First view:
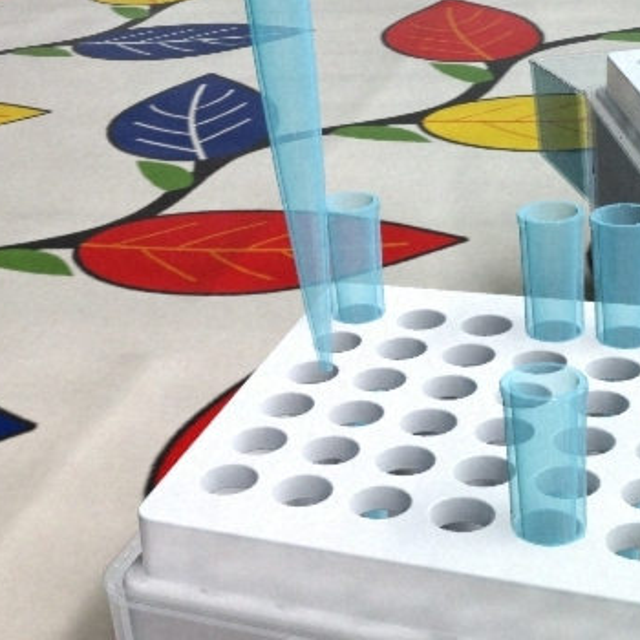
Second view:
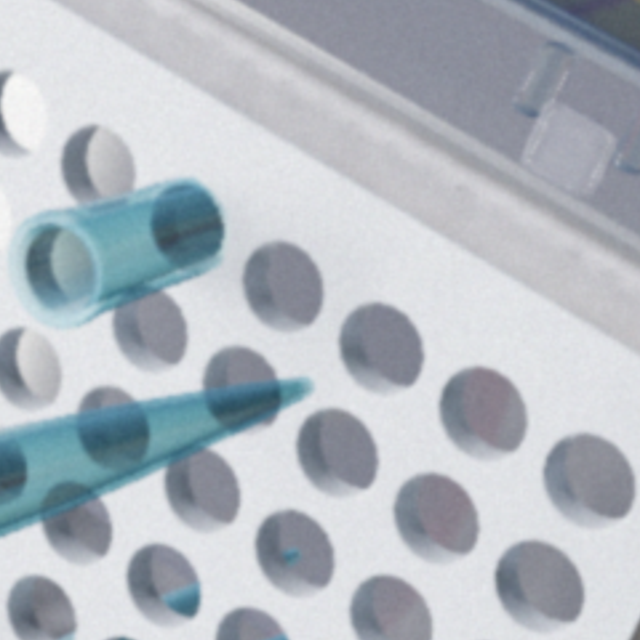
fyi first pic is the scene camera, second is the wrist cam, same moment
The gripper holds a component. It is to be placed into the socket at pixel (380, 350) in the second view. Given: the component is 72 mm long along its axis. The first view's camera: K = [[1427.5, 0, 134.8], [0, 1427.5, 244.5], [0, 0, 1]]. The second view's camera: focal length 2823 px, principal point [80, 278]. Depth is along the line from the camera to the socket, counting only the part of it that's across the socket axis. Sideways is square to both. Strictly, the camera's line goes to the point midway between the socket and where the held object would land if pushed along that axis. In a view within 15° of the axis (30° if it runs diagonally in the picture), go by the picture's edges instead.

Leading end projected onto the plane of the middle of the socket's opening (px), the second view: [436, 332]
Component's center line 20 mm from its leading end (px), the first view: [306, 218]
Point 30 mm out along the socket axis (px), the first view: [363, 283]
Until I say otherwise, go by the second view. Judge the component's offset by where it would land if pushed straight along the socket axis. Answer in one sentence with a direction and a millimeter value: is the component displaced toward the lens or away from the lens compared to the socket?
It is displaced 5.7 mm toward the lens.
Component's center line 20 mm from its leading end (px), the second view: [166, 430]
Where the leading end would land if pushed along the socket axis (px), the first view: [338, 513]
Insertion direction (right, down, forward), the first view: [0.12, 0.92, 0.36]
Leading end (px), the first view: [326, 368]
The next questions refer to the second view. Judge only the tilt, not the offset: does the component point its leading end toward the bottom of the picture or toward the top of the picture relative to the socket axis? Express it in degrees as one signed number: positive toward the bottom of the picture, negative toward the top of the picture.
2.5
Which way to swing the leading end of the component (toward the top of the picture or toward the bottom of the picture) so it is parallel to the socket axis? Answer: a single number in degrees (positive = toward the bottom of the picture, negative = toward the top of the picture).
-2.5
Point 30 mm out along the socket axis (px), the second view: [177, 433]
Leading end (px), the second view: [306, 386]
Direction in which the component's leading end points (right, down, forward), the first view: [0.17, 0.89, 0.42]
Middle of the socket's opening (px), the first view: [379, 501]
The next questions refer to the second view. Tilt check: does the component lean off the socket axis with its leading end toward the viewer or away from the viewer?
Away
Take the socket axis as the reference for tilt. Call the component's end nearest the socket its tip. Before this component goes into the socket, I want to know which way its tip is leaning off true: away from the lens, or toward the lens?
Away from the lens
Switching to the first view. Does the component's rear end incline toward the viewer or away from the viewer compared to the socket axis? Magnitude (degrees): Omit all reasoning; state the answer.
Toward, 4.1 deg
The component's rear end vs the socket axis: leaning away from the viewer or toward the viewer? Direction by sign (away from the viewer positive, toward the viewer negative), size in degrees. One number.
-4.1
